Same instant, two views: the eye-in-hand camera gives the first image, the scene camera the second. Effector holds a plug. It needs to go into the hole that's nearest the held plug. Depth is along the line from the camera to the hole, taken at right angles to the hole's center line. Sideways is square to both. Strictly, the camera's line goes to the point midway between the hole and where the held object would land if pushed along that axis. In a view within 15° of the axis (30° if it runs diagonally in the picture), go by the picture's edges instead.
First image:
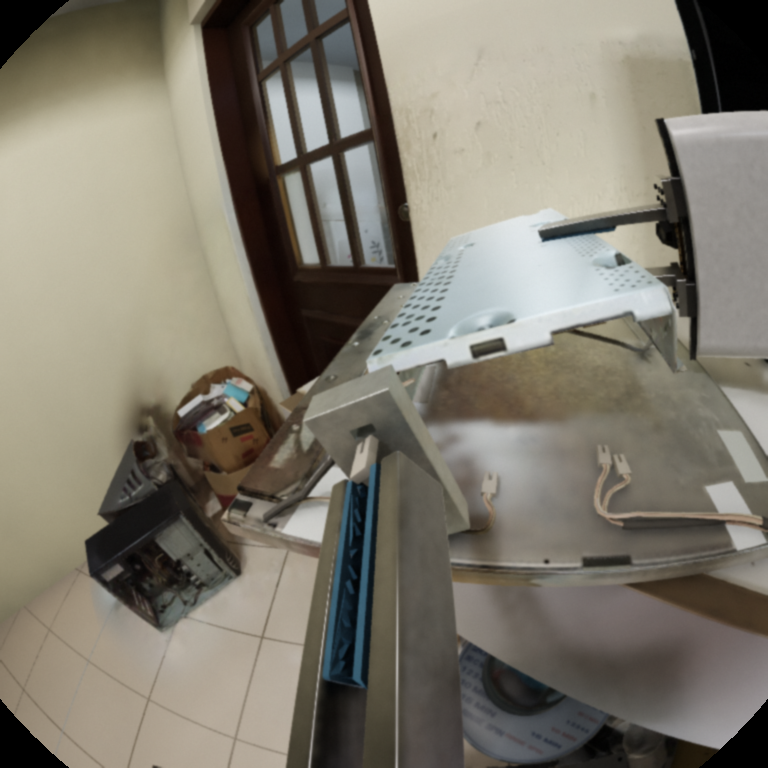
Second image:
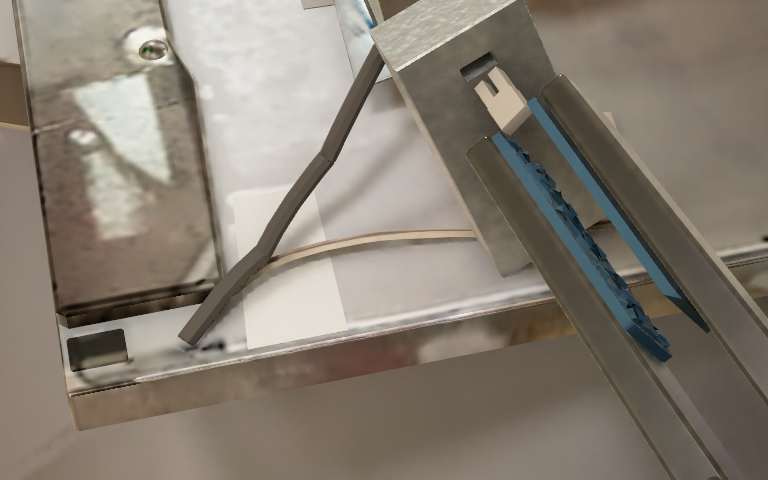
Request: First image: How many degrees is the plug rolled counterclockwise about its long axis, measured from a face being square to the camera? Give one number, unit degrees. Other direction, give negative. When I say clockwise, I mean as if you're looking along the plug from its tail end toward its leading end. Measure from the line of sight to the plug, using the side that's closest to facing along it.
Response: -31.2
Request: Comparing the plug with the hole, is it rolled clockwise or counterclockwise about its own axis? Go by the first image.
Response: counterclockwise
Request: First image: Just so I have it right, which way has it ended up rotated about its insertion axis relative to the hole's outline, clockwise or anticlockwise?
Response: Anticlockwise
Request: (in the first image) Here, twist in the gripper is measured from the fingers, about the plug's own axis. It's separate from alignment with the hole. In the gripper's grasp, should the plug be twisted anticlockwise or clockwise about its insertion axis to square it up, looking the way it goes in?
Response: Clockwise
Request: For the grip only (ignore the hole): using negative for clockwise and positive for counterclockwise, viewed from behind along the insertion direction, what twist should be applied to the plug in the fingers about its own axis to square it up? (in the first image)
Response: -8.2°
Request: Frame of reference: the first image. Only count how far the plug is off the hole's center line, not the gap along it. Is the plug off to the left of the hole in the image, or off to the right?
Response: It's off to the right.
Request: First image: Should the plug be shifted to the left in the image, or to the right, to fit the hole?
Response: It should be shifted to the left.
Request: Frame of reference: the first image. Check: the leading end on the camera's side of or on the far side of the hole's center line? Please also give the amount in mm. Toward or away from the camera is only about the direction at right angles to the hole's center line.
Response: 1.9 mm to the far side
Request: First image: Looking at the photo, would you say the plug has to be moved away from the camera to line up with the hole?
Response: No
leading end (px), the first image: (368, 442)
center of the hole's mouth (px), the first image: (363, 432)
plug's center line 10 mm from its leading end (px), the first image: (363, 467)
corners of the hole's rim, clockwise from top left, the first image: (348, 431), (371, 423), (378, 433), (355, 440)
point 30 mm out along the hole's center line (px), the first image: (348, 517)
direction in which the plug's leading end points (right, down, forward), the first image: [0.09, -0.53, 0.85]
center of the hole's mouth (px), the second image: (479, 66)
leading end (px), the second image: (489, 80)
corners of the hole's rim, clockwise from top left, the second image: (459, 69), (492, 49), (499, 62), (465, 83)
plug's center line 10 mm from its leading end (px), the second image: (510, 111)
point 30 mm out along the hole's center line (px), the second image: (548, 162)
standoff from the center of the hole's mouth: 2.1 mm
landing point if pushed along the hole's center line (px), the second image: (484, 73)
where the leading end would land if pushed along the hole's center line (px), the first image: (368, 438)
